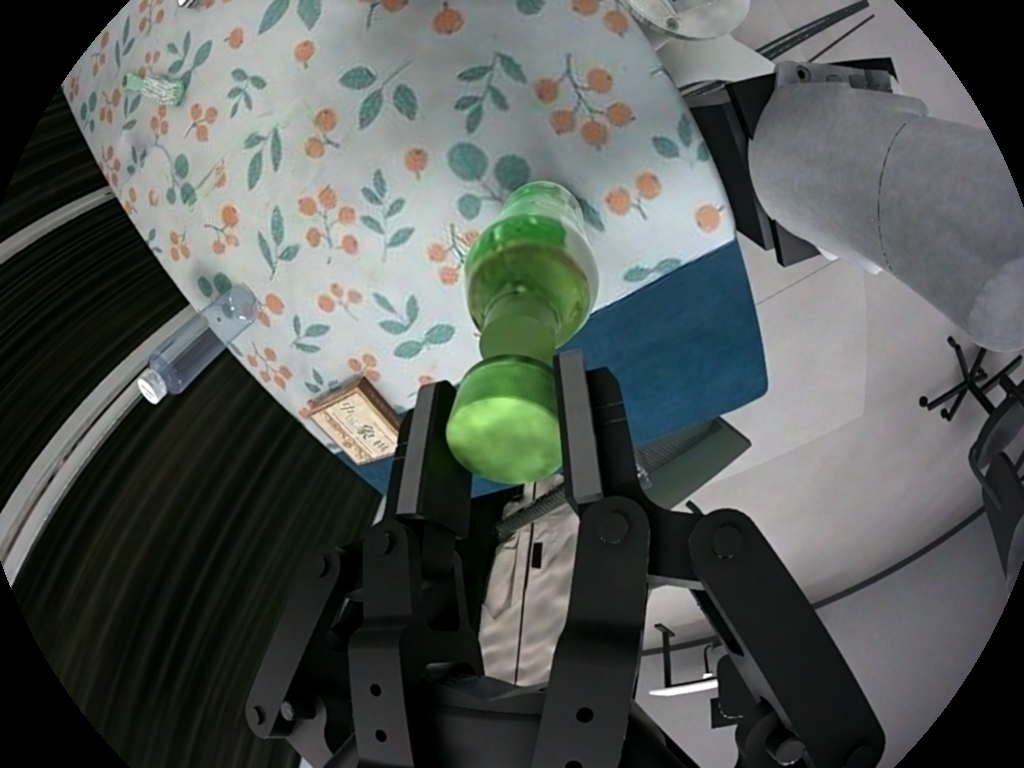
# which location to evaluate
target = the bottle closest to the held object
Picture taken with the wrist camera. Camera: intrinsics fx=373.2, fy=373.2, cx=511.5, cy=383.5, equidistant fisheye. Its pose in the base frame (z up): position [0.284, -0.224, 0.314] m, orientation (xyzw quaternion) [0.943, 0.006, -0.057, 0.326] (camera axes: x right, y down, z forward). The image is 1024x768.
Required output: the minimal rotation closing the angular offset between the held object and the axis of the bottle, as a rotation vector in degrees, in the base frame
[1, 0, 0]

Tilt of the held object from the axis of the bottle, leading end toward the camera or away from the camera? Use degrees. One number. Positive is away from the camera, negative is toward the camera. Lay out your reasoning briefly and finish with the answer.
If it were straight, the held object would be seen about 41° from end-on
It's seen about 40° from end-on
Its back end leans 41 - 40 = 1° toward the camera, so its leading end points away from the camera
=> 1

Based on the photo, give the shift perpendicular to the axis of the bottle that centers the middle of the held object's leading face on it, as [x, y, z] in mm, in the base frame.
[-2.0, -0.4, 0.0]
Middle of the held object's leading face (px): [514, 401]
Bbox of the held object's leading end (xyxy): [458, 353, 570, 441]
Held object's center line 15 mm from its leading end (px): [507, 441]
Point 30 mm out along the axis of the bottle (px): [505, 411]
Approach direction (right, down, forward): [0.11, -0.62, 0.78]
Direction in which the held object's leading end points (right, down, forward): [0.11, -0.60, 0.80]
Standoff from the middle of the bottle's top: 26.5 mm
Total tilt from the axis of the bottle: 1°
